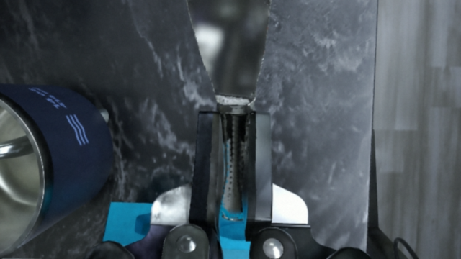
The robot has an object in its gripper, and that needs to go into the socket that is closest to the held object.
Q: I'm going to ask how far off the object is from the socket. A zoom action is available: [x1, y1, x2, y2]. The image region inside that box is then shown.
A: [180, 139, 300, 259]
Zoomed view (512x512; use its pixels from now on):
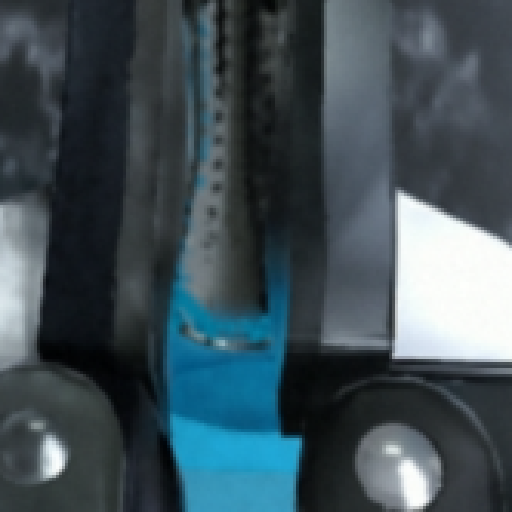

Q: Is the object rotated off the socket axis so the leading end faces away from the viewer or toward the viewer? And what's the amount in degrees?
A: 0°

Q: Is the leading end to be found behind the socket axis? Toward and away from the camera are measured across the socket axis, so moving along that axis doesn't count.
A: Yes

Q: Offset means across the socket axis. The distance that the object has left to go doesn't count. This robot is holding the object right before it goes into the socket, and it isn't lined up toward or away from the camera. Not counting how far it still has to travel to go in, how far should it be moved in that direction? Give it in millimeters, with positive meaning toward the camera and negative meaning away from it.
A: +1.6 mm

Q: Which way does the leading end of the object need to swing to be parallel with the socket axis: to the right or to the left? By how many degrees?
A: 1° right

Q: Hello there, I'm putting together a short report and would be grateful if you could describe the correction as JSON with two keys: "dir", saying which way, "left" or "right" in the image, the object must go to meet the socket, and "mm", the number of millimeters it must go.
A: {"dir": "right", "mm": 2.6}

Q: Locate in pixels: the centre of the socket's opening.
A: [257, 378]

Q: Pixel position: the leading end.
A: [237, 326]

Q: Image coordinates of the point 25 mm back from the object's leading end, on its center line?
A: [237, 259]

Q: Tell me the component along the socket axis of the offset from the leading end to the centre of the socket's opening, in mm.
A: 18.2

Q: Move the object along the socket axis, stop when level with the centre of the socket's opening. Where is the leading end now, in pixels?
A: [239, 367]

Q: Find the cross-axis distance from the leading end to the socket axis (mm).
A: 3.0
